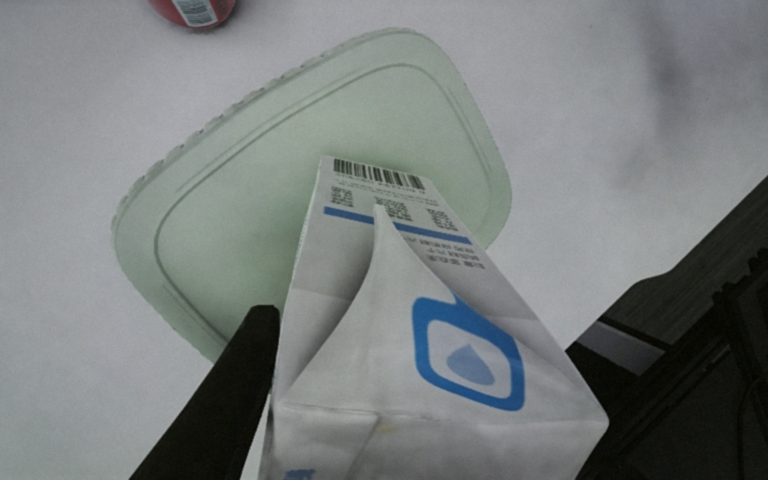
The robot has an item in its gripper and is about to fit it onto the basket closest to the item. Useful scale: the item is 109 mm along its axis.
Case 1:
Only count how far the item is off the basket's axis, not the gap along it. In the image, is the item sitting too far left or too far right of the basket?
Right
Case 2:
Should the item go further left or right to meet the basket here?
left
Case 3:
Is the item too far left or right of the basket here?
right
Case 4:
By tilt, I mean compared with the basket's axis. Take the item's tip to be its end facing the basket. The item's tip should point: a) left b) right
a
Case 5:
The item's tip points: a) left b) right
b
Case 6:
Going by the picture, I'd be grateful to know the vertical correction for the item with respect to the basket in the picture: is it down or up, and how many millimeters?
Up, 4.1 mm
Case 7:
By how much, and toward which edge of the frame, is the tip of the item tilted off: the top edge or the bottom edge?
17° toward the top edge
